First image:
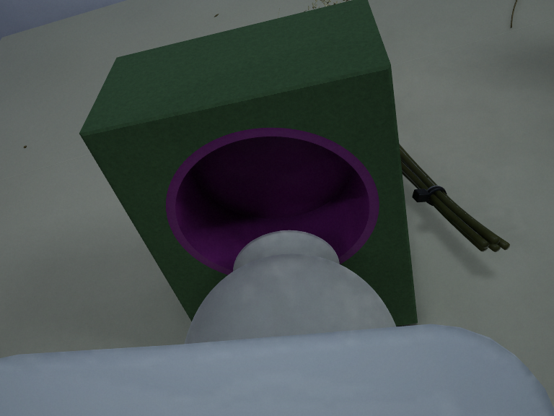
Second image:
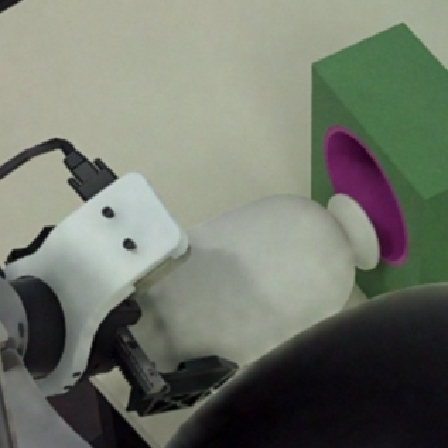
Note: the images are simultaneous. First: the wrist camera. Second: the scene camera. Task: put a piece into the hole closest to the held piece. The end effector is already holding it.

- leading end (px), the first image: [286, 271]
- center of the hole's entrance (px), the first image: [272, 215]
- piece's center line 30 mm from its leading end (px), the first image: [289, 325]
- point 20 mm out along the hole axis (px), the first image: [272, 252]
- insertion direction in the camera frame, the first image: [0.00, -0.67, 0.74]
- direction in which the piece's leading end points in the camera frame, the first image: [-0.03, -0.59, 0.81]
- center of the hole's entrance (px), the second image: [365, 196]
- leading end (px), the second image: [355, 231]
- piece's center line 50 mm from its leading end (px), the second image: [280, 266]
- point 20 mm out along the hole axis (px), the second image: [333, 211]
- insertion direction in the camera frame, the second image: [0.87, -0.41, 0.26]
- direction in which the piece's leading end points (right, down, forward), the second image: [0.85, -0.38, 0.36]
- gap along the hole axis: 5.0 mm
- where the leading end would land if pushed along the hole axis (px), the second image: [362, 227]
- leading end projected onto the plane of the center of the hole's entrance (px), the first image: [286, 262]

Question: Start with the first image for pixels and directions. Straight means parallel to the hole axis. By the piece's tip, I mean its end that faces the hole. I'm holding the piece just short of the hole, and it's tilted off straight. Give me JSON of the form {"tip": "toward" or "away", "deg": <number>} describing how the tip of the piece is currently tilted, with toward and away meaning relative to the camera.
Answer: {"tip": "away", "deg": 6}

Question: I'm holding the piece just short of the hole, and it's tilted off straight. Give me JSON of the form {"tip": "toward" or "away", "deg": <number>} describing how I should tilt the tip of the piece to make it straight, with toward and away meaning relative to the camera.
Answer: {"tip": "toward", "deg": 6}

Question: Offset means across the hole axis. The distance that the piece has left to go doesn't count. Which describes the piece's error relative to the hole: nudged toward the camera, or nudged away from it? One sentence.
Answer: It's nudged away from the camera.

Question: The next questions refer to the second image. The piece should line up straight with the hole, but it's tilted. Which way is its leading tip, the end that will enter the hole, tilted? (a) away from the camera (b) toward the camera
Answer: a

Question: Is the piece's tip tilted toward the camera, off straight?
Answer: No.
